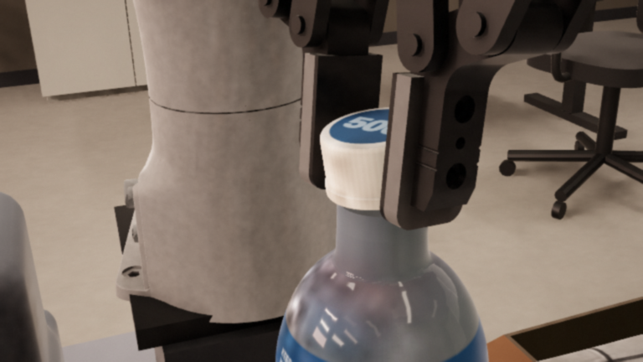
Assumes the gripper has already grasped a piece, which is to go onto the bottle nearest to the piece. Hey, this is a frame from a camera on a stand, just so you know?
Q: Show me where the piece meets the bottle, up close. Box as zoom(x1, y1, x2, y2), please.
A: zoom(290, 80, 480, 270)
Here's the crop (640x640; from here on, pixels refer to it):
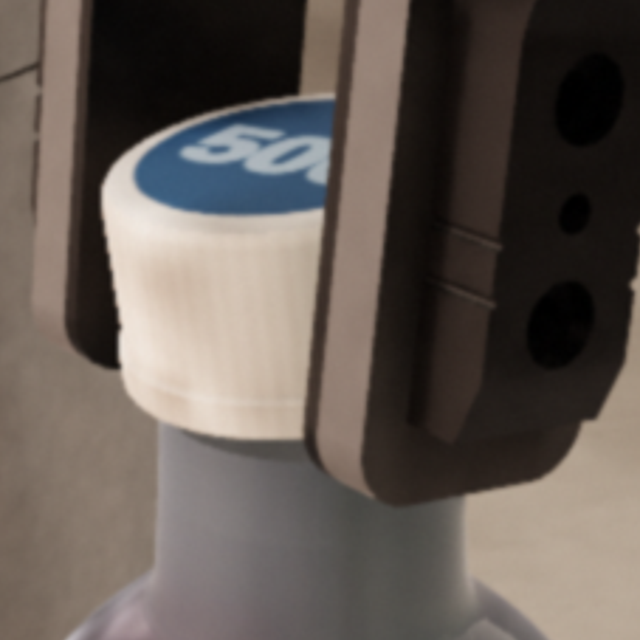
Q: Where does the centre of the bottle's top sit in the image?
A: x=311, y=396
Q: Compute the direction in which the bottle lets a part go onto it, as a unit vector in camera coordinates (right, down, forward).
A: [0.02, 0.92, 0.39]
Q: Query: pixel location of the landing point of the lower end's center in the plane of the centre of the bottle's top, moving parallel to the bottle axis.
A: x=314, y=394
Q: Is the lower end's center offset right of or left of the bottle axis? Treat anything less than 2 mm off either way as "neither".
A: neither
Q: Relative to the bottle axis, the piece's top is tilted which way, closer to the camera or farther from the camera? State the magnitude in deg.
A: Closer, 2°
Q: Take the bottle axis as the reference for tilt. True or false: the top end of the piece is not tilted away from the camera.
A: True
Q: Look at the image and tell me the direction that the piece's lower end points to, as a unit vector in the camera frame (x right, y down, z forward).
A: [0.15, 0.90, 0.40]
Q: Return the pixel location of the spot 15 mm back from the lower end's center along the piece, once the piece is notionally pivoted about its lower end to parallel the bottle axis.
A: x=316, y=176
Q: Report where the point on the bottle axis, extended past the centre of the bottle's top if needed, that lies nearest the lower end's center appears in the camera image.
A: x=312, y=354
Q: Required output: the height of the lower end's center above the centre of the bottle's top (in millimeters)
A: 4 mm
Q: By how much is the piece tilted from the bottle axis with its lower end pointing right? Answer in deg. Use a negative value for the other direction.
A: 7
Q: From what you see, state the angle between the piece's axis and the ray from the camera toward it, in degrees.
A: 65°
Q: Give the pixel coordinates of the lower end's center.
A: x=314, y=352
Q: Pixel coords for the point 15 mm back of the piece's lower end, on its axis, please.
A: x=293, y=179
